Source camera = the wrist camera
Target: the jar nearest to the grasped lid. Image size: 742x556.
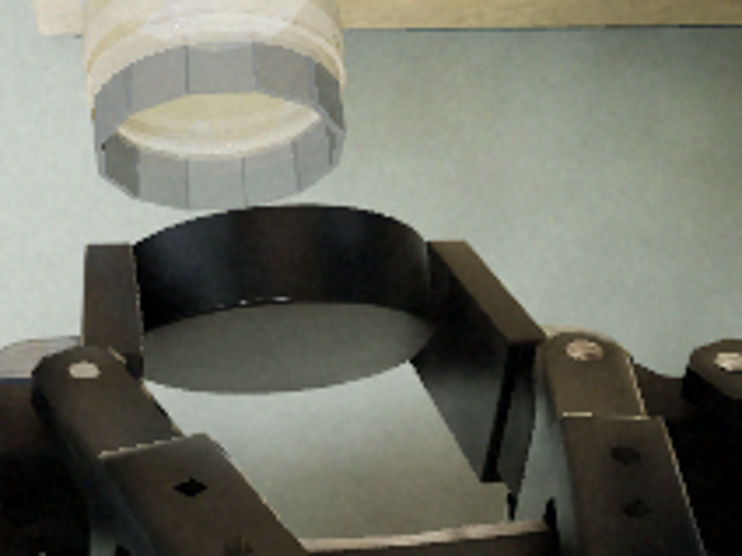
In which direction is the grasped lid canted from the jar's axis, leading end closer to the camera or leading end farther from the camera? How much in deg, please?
Closer, 1.9°
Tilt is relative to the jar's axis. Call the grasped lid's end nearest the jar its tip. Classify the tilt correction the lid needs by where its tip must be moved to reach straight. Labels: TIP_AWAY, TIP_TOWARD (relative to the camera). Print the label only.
TIP_AWAY
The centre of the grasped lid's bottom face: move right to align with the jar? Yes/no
No
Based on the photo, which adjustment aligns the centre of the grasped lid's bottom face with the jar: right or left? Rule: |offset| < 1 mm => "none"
Left
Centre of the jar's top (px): (220, 155)
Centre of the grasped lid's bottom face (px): (271, 268)
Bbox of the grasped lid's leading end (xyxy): [115, 202, 426, 319]
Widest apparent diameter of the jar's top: 252 px
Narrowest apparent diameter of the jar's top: 122 px
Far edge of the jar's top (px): (226, 211)
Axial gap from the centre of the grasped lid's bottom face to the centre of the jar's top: 22.2 mm
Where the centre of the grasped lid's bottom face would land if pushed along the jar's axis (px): (261, 145)
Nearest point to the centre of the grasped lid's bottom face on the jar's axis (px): (227, 277)
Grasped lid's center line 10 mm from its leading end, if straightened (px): (275, 328)
